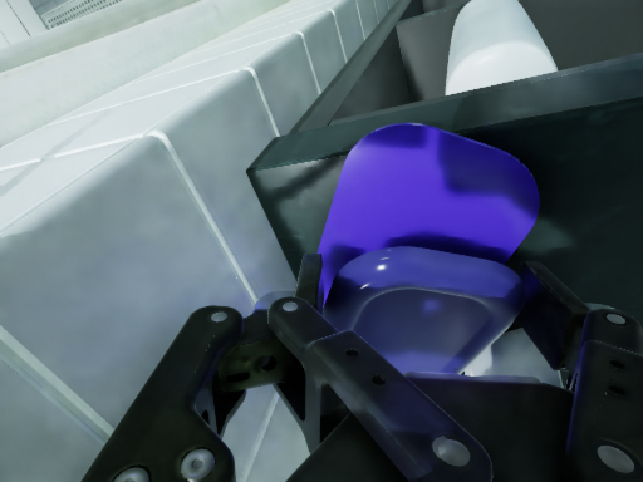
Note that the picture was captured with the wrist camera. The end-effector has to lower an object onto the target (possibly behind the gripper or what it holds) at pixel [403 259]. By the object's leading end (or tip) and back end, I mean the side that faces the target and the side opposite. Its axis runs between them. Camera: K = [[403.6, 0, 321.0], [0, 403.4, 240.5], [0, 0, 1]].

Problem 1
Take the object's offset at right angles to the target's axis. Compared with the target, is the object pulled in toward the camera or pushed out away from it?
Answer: Pushed out

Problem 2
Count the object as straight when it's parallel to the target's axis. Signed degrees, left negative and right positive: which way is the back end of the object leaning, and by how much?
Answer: +13°

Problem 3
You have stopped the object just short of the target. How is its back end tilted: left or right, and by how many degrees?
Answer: Right, 13°

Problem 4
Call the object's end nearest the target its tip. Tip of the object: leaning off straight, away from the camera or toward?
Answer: Toward
